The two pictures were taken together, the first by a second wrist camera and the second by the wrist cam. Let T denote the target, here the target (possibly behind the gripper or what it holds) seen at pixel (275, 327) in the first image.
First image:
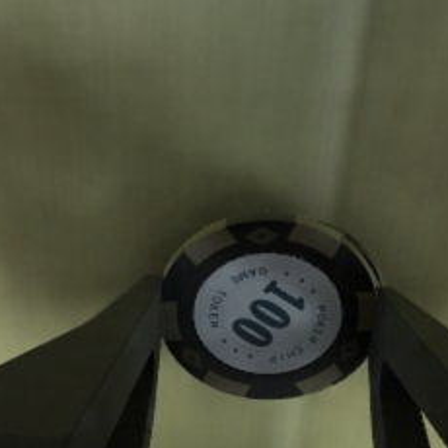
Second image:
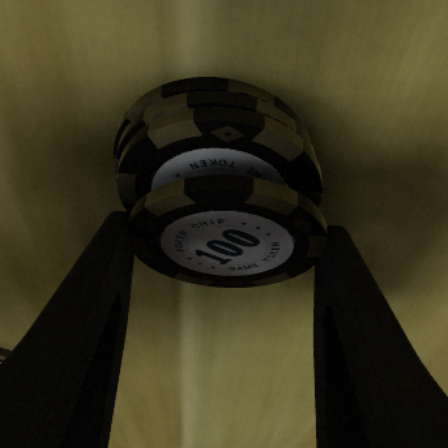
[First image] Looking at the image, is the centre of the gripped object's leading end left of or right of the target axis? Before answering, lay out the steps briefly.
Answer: Leading end at (267, 306), target at (275, 327)
Gap along the axis ≈ 2.9 mm
Pushed straight on, it lands at (267, 296)
Its miss has a component of 7.6 px left
Scale that way ≈ 5.27 px/mm
Offset = 7.6 / 5.27 = 1.4 mm
=> Left
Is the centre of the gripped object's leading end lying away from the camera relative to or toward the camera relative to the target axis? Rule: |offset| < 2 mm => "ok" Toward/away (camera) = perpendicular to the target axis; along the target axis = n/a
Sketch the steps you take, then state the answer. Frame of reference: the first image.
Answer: The first image: leading end at (267, 306), target at (275, 327)
The second image: leading end at (227, 233), target at (219, 197)
Let g be the gap along the axis, d the offset away from the first image's camera, and s the offset to the right in the first image
s ≈ -1.5 mm
In the first image it looks -4.0 mm out along the axis: 0.67 g + 0.74 d = -4.0
In the second image it looks 7.3 mm out along the axis: 0.77 g - 0.64 d + 0.06 s = 7.3
Solving: g = 2.9 mm, d = -8.0 mm
=> Toward
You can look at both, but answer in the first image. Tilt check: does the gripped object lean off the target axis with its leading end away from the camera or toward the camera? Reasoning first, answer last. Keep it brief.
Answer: If it were straight, the gripped object would be seen about 40° from end-on
It's seen about 35° from end-on
Its tail end leans 40 - 35 = 5° toward the camera, so its leading end points away from the camera
=> Away
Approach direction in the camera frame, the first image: [-0.01, -0.65, 0.76]
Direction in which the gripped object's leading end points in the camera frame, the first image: [-0.01, -0.58, 0.81]
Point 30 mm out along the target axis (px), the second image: (209, 341)
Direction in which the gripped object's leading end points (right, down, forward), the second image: [0.02, -0.84, 0.54]
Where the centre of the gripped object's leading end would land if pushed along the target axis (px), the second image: (228, 222)
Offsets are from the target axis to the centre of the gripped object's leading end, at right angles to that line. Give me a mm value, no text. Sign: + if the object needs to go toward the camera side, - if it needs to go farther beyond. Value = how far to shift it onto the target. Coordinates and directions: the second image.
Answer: 7.9
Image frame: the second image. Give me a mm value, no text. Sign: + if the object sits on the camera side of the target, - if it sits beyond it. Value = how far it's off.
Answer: -7.9
